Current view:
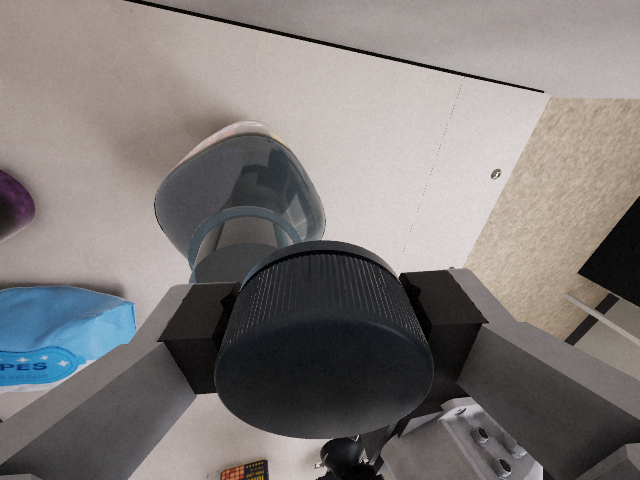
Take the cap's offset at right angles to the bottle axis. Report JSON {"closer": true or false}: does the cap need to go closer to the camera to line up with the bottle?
{"closer": false}

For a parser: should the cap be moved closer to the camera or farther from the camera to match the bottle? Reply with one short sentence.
It should be moved farther from the camera.

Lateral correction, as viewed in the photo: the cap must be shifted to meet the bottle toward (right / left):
Left

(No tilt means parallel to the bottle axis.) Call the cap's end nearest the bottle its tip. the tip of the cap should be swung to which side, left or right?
left
